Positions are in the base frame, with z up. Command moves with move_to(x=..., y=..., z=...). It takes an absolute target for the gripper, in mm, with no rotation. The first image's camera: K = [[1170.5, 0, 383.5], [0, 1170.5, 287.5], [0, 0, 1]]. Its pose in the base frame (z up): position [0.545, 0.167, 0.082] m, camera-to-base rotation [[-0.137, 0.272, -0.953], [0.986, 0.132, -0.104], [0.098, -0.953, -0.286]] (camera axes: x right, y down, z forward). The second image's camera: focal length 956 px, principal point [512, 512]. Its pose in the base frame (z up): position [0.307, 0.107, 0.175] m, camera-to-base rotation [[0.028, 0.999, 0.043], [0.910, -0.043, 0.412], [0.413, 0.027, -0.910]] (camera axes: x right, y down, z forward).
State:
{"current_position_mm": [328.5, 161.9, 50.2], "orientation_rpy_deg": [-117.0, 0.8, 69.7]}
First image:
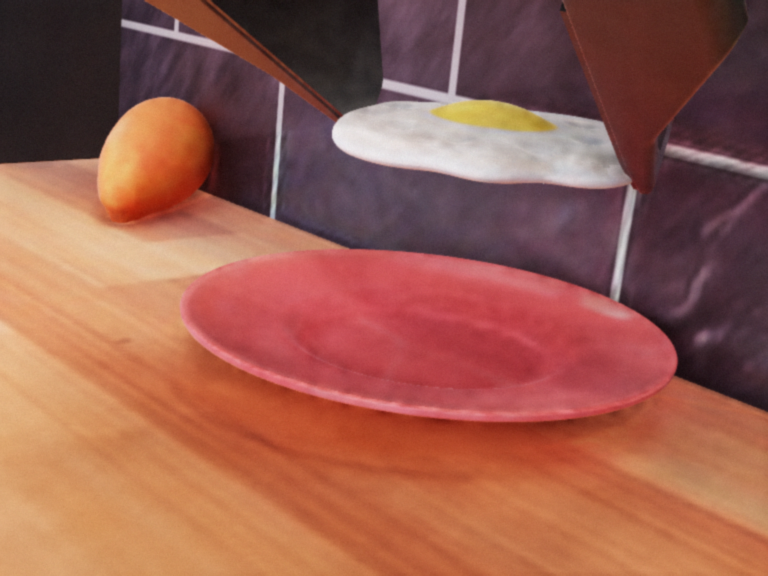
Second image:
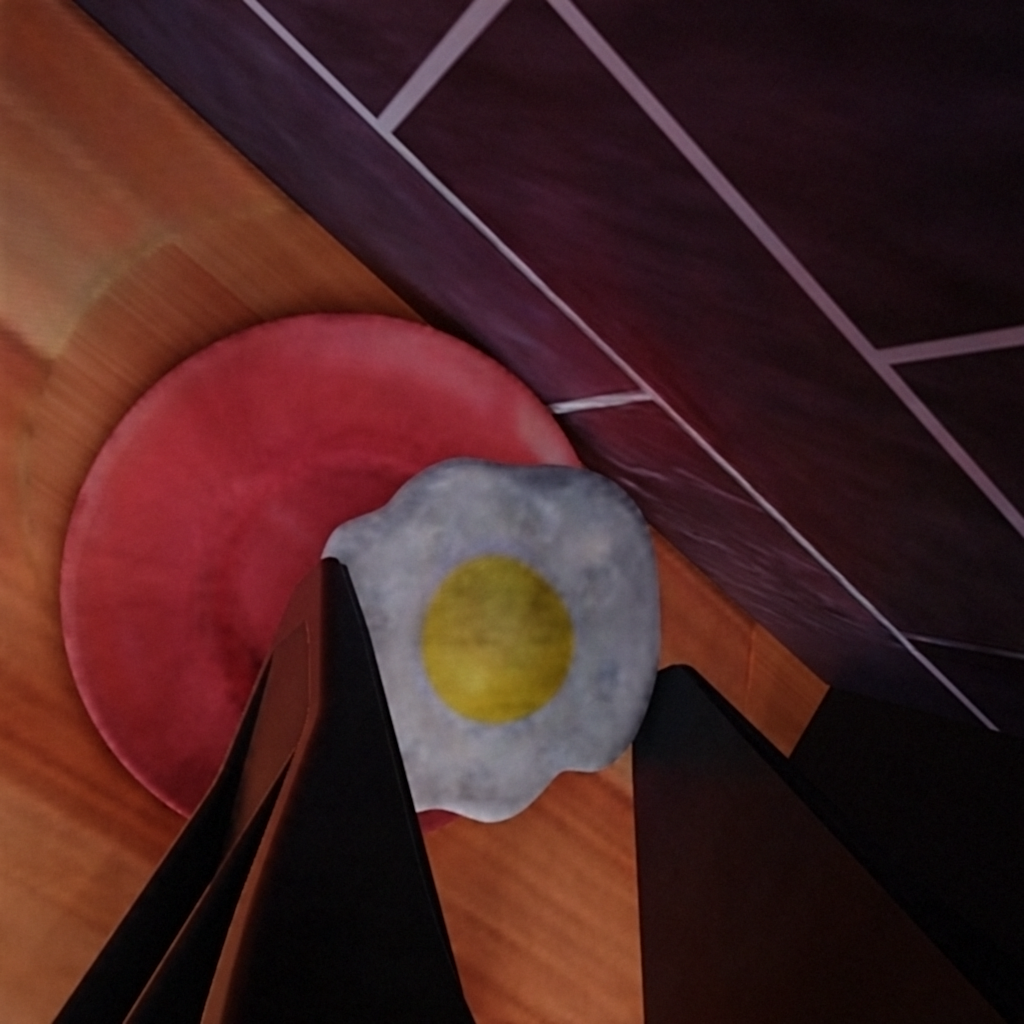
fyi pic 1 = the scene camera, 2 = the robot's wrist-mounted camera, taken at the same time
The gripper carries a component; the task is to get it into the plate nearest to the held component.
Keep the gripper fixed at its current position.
move_to(x=328.5, y=161.9, z=50.2)

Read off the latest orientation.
[-117.0, 0.8, 69.7]
